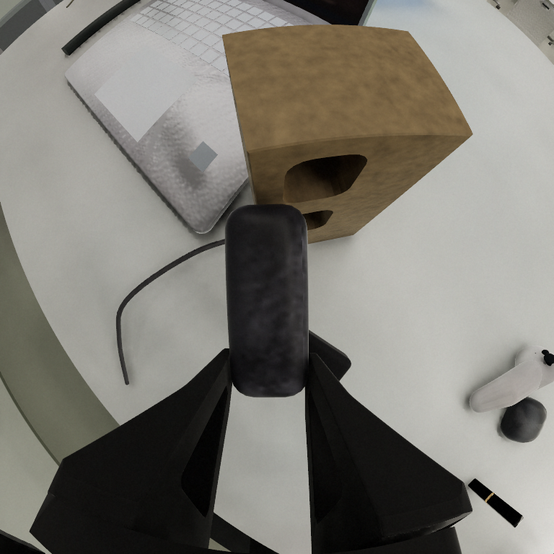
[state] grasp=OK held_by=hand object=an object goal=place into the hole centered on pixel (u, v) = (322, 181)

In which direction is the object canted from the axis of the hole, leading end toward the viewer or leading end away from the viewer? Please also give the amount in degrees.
Toward, 6°

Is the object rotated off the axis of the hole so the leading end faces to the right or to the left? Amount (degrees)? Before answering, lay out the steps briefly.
Leading end at (266, 210)
50 mm back along its center line: (269, 334)
If it were straight, that would be at (294, 335)
The difference has a component of 26.8 px to the left
At about 2.52 px/mm, that's 26.8 / 2.52 = 10.6 mm
Its back end leans asin(10.6 / 50) = 12° that way, so its leading end points to the right
So: Right, 12°

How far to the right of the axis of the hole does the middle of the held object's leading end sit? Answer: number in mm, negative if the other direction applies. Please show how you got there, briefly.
Leading end at (266, 210), hole at (322, 181)
Gap along the axis ≈ 4.9 mm
Pushed straight in, it lands at (264, 199)
Its miss has a component of 60.5 px to the left
Scale that way ≈ 2.54 px/mm
Offset = 60.5 / 2.54 = 23.8 mm
So: -23.8

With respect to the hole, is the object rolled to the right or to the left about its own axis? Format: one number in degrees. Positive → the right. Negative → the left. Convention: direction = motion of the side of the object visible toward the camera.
-2
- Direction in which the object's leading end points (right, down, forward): [-0.02, -1.00, -0.05]
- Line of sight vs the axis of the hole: 68°
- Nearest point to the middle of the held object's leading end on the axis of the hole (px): (325, 193)
